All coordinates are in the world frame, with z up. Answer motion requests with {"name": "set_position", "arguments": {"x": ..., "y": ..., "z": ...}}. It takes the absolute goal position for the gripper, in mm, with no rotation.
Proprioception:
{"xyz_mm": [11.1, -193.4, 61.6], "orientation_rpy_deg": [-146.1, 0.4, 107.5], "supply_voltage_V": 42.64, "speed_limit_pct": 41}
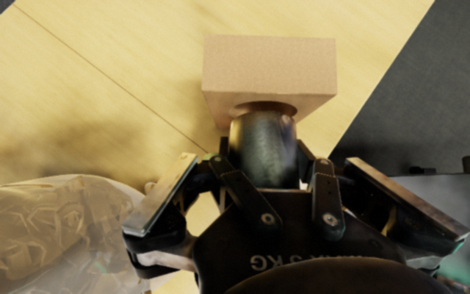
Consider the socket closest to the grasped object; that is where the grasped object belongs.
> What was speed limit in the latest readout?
41%

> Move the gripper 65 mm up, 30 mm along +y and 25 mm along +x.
{"name": "set_position", "arguments": {"x": 36.1, "y": -163.4, "z": 126.6}}
